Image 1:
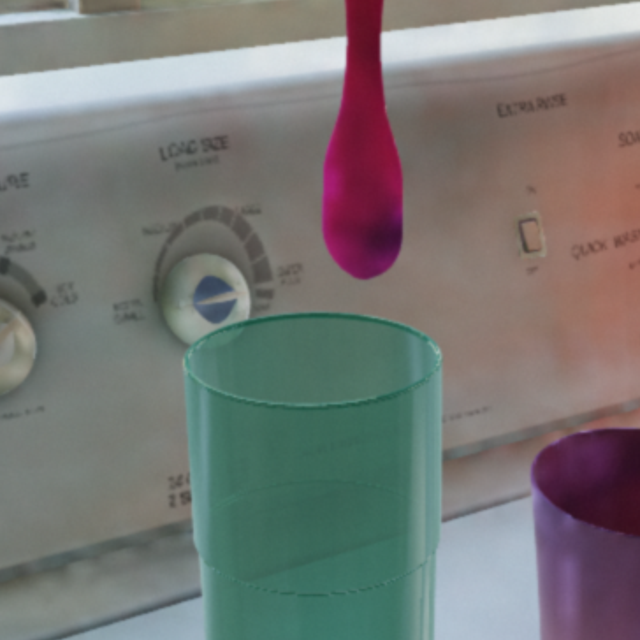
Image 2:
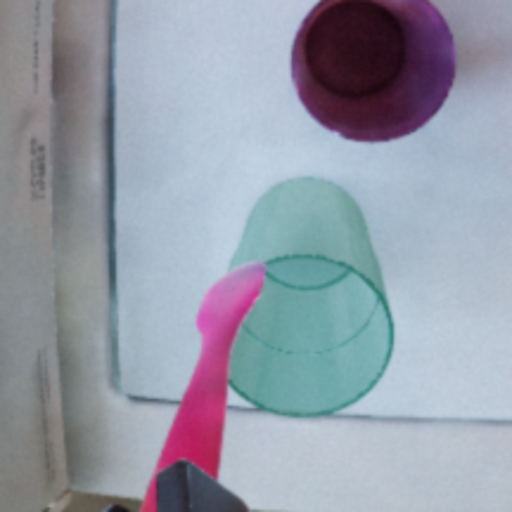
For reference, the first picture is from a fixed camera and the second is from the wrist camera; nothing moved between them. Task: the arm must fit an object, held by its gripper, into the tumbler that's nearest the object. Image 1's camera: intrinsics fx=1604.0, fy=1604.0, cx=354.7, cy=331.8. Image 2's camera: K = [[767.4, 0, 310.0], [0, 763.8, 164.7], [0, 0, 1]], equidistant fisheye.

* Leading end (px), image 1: [361, 277]
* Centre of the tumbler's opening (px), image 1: [312, 356]
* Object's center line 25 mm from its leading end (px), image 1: [362, 202]
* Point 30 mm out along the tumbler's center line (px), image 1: [311, 261]
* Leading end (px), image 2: [237, 270]
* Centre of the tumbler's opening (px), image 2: [301, 339]
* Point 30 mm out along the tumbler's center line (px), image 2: [300, 373]
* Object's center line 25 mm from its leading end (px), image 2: [230, 294]
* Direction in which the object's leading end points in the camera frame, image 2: [0.00, -0.21, 0.98]
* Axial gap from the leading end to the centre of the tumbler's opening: 1.14 cm
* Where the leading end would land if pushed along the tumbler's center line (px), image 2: [240, 260]
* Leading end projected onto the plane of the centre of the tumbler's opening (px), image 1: [362, 311]
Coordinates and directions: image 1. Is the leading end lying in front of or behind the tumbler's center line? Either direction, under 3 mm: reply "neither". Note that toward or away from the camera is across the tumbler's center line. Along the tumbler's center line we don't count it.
Behind
